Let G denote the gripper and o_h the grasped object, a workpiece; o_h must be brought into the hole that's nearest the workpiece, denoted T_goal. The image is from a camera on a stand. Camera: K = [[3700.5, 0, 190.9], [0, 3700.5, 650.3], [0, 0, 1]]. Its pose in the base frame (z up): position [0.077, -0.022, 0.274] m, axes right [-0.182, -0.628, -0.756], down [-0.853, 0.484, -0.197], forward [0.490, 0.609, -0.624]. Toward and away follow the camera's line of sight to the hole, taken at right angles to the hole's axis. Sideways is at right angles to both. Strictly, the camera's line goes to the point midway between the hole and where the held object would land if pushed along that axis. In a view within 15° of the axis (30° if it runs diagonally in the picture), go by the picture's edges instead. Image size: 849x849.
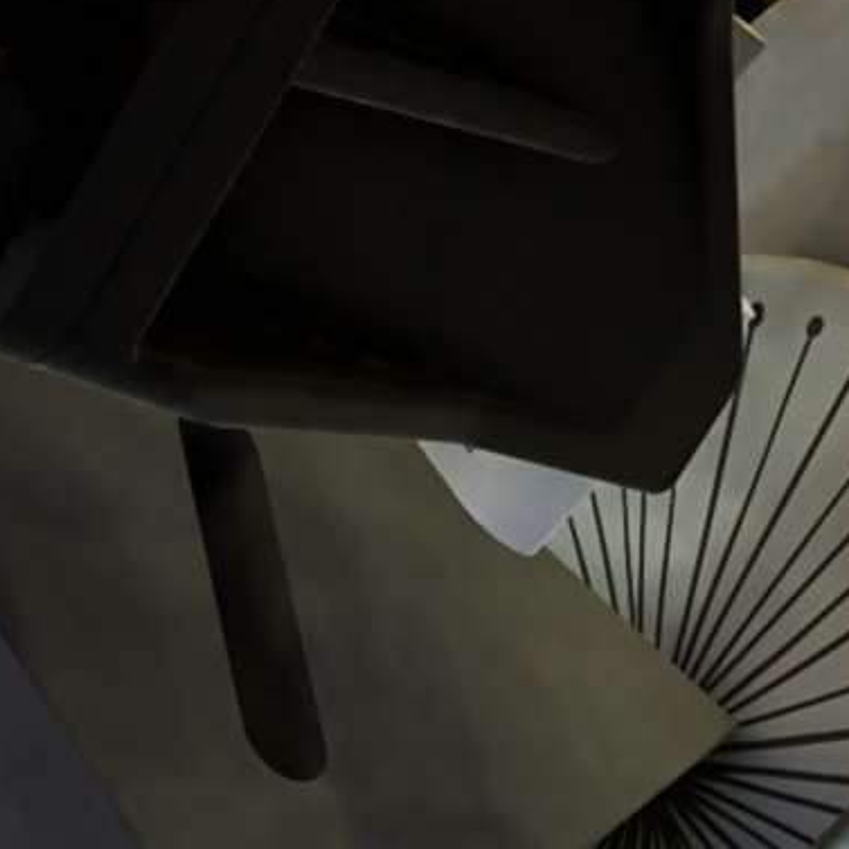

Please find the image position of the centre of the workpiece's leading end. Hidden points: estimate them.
(411, 409)
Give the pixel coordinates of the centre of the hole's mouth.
(251, 586)
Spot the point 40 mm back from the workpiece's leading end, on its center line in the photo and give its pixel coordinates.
(742, 41)
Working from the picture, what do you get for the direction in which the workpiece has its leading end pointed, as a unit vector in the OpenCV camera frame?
[-0.63, 0.71, 0.31]
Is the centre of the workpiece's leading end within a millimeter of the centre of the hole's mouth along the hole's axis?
No
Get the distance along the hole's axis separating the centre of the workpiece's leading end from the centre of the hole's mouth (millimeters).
24 mm
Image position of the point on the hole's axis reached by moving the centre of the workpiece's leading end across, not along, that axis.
(434, 444)
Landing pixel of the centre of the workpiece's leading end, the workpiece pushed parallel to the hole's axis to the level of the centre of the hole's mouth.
(229, 553)
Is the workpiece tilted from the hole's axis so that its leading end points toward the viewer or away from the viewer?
Toward
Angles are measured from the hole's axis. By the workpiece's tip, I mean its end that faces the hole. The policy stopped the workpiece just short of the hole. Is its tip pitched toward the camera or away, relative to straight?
Its tip is pitched toward the camera.
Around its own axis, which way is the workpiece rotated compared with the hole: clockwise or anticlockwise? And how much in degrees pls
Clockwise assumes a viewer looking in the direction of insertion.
0 deg
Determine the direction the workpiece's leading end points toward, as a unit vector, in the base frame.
[-0.34, 0.93, 0.15]
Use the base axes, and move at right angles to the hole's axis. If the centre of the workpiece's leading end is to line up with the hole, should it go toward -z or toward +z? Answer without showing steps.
-z
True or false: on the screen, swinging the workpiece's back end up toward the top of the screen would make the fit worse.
True
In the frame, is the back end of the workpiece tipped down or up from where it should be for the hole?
up
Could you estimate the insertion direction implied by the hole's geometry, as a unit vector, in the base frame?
[0.00, 1.00, 0.00]
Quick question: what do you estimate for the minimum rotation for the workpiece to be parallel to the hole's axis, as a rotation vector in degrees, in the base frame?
[-9, 0, -20]
